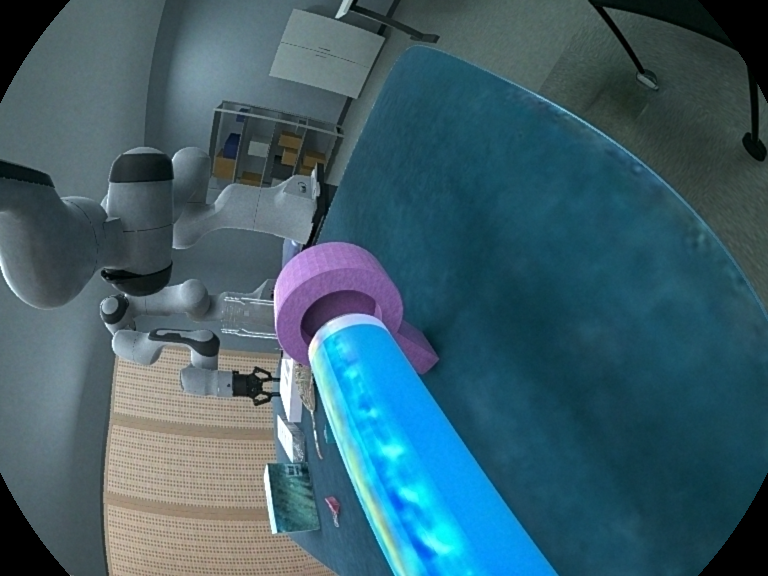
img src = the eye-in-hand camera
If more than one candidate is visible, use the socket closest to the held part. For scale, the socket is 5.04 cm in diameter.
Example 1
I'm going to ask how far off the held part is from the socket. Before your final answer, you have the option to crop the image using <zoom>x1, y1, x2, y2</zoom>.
<zoom>140, 176, 540, 576</zoom>
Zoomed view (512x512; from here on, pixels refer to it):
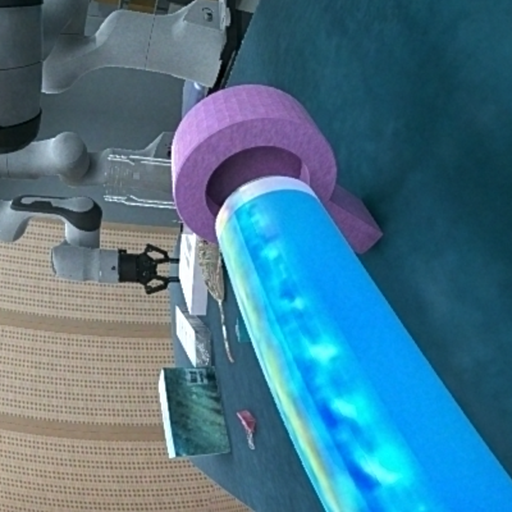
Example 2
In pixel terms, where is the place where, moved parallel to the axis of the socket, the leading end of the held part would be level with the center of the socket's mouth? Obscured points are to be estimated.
(257, 192)
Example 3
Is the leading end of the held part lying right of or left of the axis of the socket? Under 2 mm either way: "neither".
neither
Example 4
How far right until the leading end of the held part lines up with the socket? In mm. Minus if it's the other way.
0.6
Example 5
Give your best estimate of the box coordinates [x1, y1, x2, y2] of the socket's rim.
[205, 145, 309, 230]
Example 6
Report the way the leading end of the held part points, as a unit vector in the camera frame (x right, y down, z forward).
[-0.38, -0.49, 0.78]
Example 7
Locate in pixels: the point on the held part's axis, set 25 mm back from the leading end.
(283, 253)
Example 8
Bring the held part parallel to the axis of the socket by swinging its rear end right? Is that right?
No
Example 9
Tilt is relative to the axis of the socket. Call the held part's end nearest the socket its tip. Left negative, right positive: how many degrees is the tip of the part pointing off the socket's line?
-4°
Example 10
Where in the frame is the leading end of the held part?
(264, 213)
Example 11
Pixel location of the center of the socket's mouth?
(258, 191)
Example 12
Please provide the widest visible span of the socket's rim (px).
107
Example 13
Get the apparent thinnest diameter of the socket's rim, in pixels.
81
